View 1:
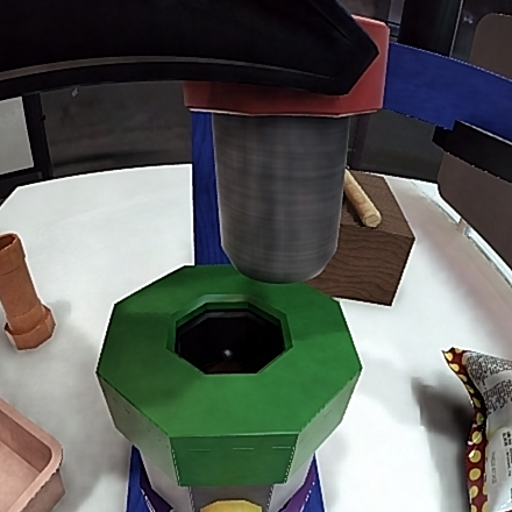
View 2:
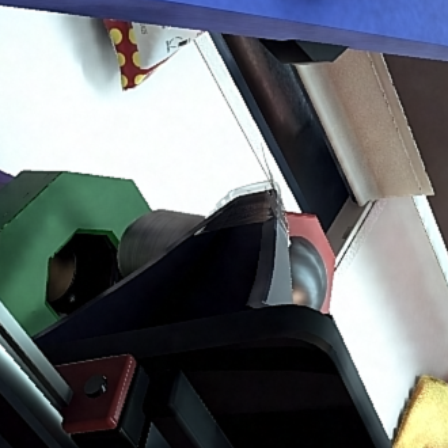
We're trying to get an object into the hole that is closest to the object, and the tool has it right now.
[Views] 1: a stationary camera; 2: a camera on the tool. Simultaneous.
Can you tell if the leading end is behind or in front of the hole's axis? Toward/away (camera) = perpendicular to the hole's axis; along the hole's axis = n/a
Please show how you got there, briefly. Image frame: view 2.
View 2: leading end at (147, 251), hole at (89, 279)
View 1: leading end at (278, 259), hole at (229, 329)
Let g be the gap along the axis, d the offset away from view 2's camera, and s the offset downward in view 2
s ≈ -10.8 mm
In view 2 it looks 13.7 mm out along the axis: 0.61 g + 0.79 d + 0.03 s = 13.7
In view 1 it looks 16.4 mm out along the axis: 0.75 g - 0.5 d - 0.43 s = 16.4
Solving: g = 18.2 mm, d = 3.7 mm
Final answer: Behind

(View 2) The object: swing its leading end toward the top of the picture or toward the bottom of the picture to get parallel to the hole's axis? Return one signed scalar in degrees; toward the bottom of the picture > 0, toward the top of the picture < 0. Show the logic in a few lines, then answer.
Leading end at (147, 251)
50 mm back along its center line: (280, 283)
If it were straight, that would be at (291, 272)
The difference has a component of 13.1 px toward the bottom of the picture
At about 4.38 px/mm, that's 13.1 / 4.38 = 3.0 mm
Its rear end leans asin(3.0 / 50) = 3° that way, so its leading end points toward the top of the picture
Final answer: 3

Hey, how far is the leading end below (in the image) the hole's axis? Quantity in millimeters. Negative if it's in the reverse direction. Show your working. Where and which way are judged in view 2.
Leading end at (147, 251), hole at (89, 279)
Gap along the axis ≈ 18.3 mm
Pushed straight in, it lands at (106, 245)
Its miss has a component of 36.8 px toward the top of the picture
Scale that way ≈ 3.42 px/mm
Offset = 36.8 / 3.42 = 10.8 mm
Final answer: -10.8

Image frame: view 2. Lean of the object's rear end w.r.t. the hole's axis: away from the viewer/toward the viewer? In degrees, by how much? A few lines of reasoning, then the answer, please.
Leading end at (147, 251)
50 mm back along its center line: (280, 283)
If it were straight, that would be at (291, 272)
The difference has a component of 7.6 px toward the viewer
At about 2.6 px/mm, that's 7.6 / 2.6 = 2.9 mm
Its rear end leans asin(2.9 / 50) = 3° that way, so its leading end points away from the viewer
Final answer: 3° toward

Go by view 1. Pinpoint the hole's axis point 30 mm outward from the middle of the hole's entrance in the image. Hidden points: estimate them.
(232, 219)

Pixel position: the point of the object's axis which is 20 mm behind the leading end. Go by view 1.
(280, 176)

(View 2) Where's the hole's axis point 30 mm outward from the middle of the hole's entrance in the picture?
(159, 294)

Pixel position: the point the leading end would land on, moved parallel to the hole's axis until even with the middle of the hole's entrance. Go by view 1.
(271, 320)
